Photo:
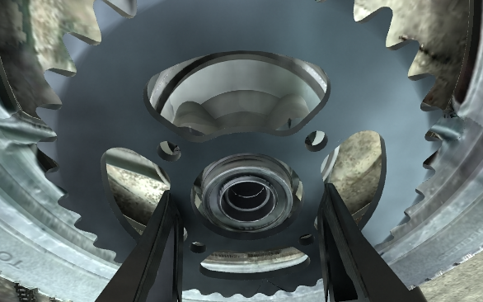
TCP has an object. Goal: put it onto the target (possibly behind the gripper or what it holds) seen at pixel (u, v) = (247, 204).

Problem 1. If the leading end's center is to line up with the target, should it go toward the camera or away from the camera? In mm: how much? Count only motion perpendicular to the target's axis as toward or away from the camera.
Away, 14 mm
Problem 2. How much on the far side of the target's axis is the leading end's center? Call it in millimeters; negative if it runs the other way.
-14
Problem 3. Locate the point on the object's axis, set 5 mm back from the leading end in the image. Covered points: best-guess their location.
[248, 201]
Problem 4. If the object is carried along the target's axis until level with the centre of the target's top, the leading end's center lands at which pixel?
[247, 185]
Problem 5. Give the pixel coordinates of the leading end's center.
[248, 195]
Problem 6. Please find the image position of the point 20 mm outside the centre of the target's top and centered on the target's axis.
[249, 229]
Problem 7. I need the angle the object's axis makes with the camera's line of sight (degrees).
39 degrees
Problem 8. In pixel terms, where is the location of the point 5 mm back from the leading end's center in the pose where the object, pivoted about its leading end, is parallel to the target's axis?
[248, 201]
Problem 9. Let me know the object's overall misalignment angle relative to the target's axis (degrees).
1 degree
